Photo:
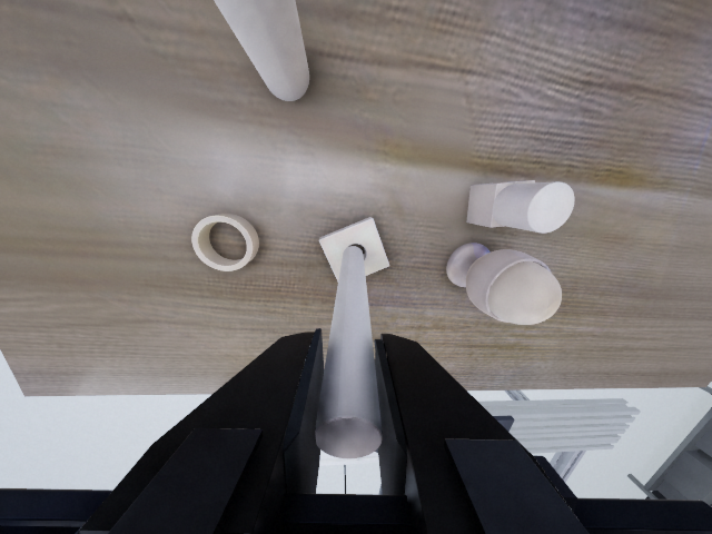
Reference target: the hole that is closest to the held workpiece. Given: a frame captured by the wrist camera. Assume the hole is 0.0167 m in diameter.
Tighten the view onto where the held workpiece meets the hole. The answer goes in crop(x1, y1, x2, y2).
crop(290, 190, 410, 310)
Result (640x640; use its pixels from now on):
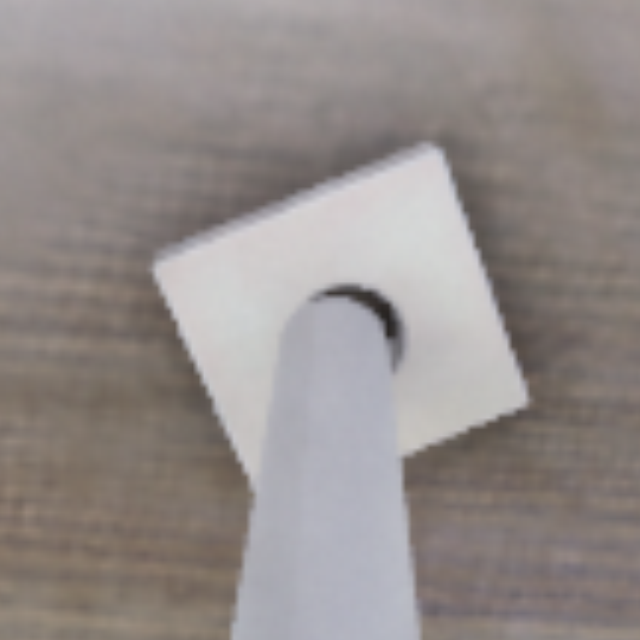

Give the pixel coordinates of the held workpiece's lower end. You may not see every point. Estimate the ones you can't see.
[333, 348]

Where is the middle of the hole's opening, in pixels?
[348, 341]

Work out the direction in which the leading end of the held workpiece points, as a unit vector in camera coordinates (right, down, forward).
[0.01, -0.39, 0.92]

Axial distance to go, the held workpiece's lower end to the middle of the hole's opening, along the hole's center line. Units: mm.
Unclear from this far: probably 6 to 24 mm. A closer look would help.

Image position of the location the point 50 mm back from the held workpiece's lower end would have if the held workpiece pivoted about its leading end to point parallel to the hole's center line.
[383, 496]

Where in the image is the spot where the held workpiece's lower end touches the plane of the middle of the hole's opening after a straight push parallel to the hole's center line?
[322, 317]

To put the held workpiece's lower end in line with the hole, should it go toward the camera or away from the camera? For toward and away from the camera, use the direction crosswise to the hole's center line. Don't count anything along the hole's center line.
Away

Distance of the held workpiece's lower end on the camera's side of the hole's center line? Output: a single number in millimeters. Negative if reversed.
5.0

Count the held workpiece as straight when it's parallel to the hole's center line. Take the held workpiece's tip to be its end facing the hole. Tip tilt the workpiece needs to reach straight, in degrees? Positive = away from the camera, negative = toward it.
+2°

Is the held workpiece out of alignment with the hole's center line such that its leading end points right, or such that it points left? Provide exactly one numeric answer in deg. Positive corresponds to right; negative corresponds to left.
7

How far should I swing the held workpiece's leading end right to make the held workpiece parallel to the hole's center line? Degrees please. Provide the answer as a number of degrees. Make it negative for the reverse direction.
-7
